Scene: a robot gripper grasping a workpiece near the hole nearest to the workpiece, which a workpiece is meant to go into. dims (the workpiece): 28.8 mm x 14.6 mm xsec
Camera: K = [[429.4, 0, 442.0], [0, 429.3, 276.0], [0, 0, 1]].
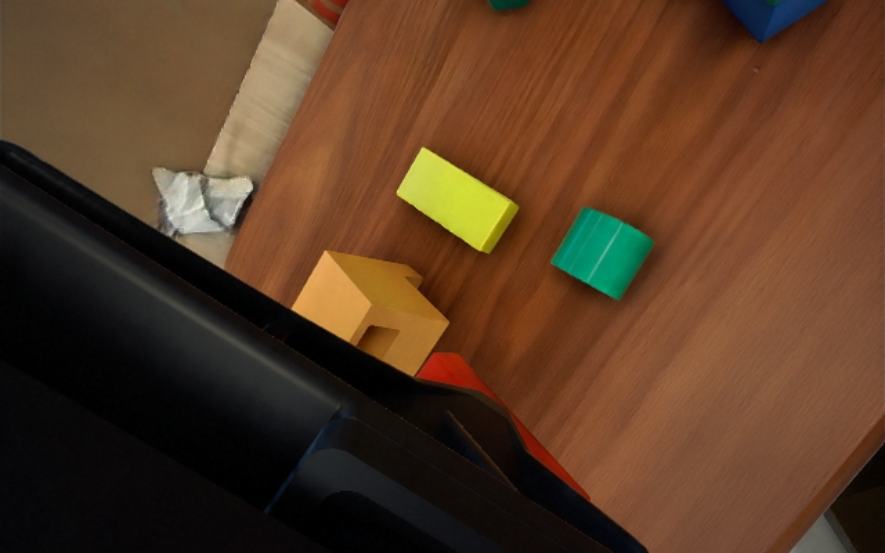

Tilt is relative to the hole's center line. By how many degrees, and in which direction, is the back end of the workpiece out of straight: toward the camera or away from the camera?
6°, away from the camera

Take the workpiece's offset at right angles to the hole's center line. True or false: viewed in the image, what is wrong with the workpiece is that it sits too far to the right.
True

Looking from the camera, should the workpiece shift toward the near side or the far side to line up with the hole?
Far side

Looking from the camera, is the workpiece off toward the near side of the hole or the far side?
Near side

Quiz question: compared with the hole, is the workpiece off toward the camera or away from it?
Toward it
